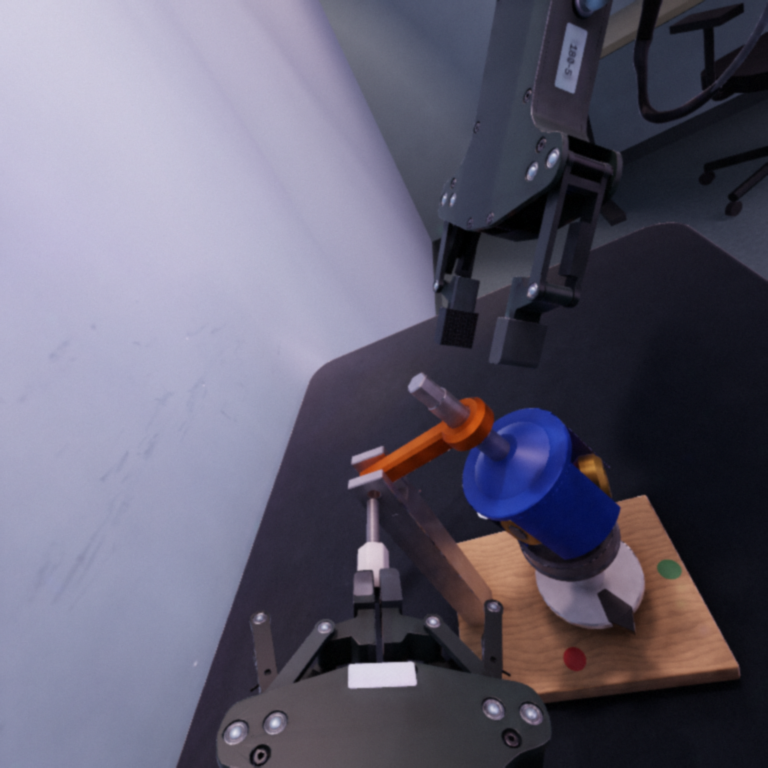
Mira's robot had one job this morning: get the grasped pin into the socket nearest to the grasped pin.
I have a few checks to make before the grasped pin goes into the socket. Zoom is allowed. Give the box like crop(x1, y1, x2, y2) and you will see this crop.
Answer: crop(340, 470, 440, 570)
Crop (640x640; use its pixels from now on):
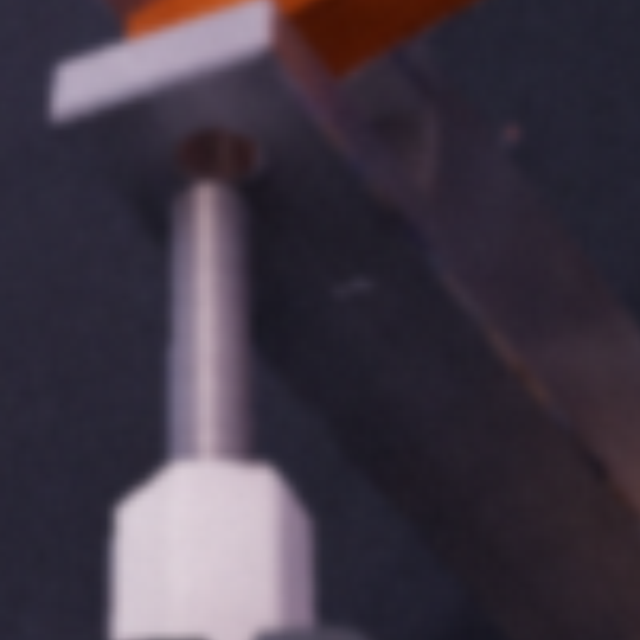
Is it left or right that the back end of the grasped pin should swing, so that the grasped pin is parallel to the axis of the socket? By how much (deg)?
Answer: left, 4.3°
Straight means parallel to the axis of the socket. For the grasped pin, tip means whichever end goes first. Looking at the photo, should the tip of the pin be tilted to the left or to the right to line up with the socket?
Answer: To the right.
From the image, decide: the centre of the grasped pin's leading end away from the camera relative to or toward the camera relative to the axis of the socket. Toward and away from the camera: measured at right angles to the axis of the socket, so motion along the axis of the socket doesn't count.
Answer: away
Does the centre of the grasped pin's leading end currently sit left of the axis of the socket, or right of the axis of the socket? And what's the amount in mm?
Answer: left, 0.3 mm
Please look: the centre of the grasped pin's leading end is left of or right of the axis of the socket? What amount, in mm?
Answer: left, 0.3 mm
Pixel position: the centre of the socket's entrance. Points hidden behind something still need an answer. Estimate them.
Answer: (217, 157)
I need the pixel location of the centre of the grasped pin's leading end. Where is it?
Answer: (209, 199)
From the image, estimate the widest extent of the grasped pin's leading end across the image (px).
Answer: 74 px
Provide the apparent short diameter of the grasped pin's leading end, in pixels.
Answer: 49 px
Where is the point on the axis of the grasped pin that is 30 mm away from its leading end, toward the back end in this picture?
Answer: (212, 533)
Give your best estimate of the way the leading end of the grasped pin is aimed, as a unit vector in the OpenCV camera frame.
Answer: [-0.03, -0.58, 0.81]
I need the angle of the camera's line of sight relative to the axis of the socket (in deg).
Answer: 51.9°
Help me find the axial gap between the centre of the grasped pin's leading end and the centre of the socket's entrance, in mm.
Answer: 1.3 mm
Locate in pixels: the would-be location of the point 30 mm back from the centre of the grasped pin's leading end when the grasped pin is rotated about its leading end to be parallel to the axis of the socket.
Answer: (180, 541)
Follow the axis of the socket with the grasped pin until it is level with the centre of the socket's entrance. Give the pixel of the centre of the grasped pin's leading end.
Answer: (210, 186)
